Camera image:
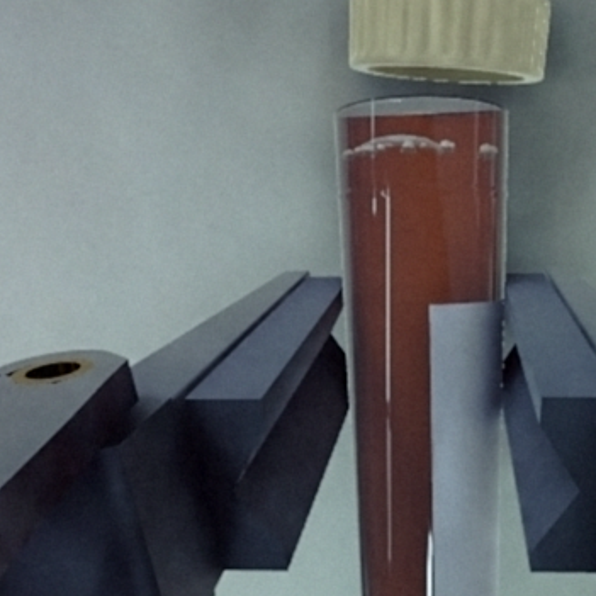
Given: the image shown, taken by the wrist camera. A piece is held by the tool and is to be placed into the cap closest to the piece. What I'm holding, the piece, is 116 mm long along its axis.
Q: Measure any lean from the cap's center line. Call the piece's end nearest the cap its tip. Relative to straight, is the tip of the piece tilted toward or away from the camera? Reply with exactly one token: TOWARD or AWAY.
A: AWAY
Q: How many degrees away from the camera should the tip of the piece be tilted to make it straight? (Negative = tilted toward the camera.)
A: -10°
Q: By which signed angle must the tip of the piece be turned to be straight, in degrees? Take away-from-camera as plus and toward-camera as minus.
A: -10°
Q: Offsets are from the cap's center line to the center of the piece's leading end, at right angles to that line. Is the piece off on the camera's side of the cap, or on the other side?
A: the camera's side
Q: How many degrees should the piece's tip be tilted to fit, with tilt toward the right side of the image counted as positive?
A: 4°
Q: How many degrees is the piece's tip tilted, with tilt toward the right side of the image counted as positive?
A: -4°
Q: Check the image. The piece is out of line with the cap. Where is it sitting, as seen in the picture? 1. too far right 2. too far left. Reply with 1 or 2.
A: 2
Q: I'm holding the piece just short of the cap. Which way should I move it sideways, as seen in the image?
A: Right.
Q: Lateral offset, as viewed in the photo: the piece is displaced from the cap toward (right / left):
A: Left
